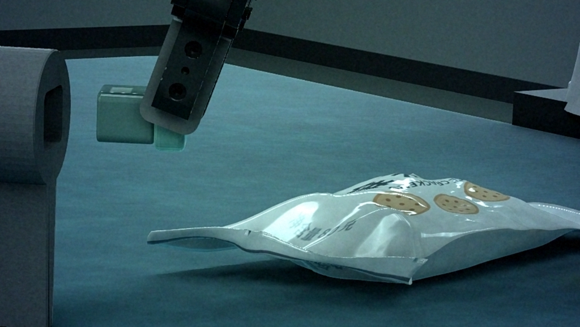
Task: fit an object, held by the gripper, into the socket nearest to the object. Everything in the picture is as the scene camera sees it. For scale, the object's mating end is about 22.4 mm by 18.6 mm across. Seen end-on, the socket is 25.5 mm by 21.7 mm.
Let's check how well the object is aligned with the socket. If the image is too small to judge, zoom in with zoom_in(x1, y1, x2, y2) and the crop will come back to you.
zoom_in(0, 30, 180, 210)
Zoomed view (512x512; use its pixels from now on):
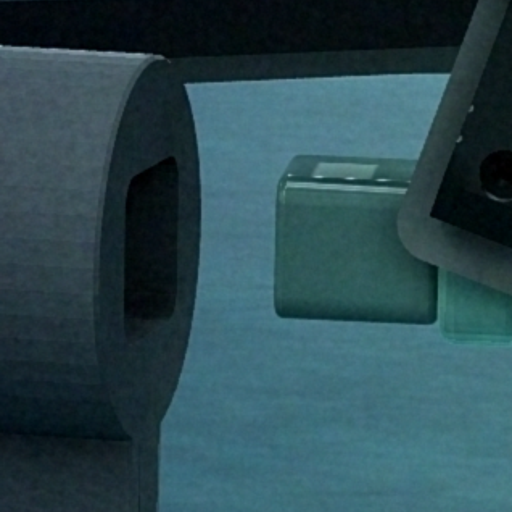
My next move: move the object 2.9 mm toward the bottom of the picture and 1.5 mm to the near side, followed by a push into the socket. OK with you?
Not yet. Swing the object's tail end 8° to the near side, pivoting on its leading end. Then make that move, and push it straight in.
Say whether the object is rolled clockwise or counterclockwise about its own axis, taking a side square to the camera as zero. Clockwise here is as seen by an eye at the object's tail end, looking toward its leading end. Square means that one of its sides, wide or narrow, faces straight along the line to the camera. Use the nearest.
Counterclockwise
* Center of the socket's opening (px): [151, 249]
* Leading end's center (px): [282, 235]
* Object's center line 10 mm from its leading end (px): [360, 238]
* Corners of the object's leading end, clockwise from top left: [293, 149], [289, 290], [271, 322], [275, 178]
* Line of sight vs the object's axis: 84°
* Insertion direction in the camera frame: [-0.99, -0.06, 0.15]
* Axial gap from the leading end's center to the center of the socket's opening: 16.8 mm
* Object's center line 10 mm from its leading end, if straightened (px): [358, 239]
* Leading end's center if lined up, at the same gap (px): [278, 257]
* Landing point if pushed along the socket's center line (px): [155, 227]
